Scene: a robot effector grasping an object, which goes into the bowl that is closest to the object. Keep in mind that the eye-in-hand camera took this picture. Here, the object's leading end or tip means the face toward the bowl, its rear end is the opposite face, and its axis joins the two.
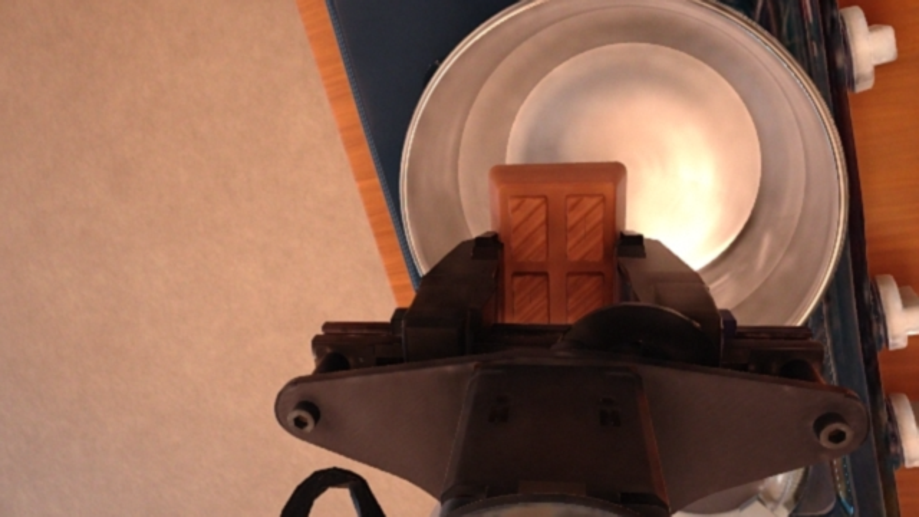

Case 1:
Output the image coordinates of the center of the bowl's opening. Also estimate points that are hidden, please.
(598,215)

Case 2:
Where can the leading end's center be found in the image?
(557,283)

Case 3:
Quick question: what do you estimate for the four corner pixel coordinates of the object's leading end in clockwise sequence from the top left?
(488,164), (627,160), (620,388), (499,386)

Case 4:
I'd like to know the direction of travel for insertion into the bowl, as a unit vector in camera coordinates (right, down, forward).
[0.36, -0.35, 0.87]

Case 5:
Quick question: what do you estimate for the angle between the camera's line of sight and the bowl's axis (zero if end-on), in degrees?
20

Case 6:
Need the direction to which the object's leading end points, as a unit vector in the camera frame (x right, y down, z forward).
[0.13, -0.40, 0.90]

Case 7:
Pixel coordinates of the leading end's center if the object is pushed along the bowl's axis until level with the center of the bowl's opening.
(564,273)

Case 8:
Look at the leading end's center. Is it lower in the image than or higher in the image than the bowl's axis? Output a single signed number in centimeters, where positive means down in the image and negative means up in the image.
1.80

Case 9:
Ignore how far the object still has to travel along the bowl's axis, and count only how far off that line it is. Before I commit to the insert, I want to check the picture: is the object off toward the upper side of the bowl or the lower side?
It's off toward the lower side in the picture.

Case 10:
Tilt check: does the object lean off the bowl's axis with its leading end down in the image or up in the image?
up

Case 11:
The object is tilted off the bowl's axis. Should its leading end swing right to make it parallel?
yes
